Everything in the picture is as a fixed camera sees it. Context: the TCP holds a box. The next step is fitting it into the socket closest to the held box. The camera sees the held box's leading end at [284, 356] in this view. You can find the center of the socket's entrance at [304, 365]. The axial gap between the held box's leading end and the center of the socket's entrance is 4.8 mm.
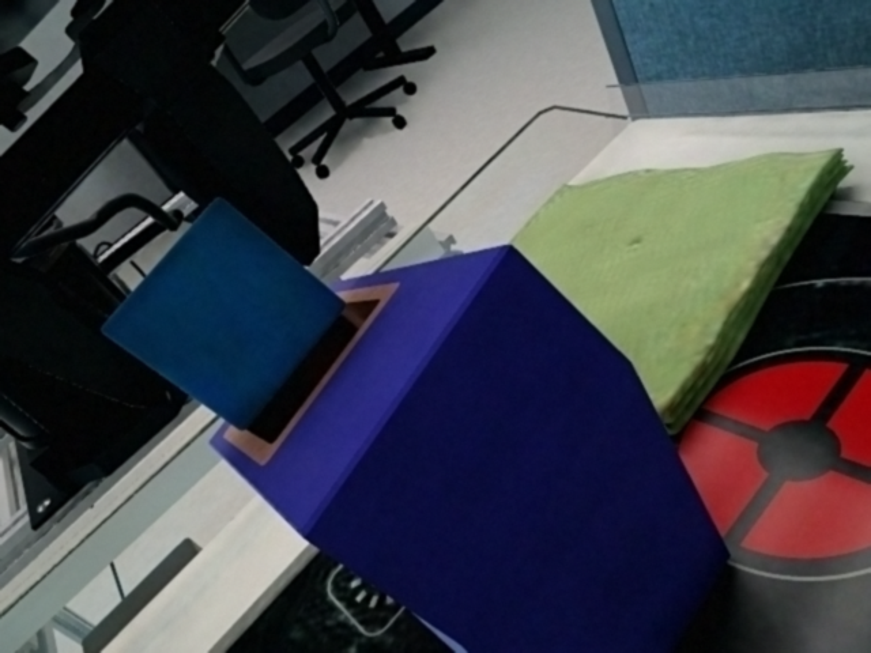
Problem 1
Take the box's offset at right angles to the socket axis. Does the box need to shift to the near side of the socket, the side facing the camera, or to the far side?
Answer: far
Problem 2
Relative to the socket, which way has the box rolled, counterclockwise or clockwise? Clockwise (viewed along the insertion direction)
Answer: clockwise
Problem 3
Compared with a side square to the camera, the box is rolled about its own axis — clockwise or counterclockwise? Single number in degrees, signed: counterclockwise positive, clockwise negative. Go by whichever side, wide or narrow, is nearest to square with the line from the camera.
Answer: -1
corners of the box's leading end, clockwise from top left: [318, 293], [350, 304], [242, 435], [229, 400]
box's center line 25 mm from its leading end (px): [180, 275]
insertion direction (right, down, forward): [0.71, 0.62, 0.33]
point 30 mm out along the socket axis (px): [182, 270]
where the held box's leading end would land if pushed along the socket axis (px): [303, 370]
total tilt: 0°
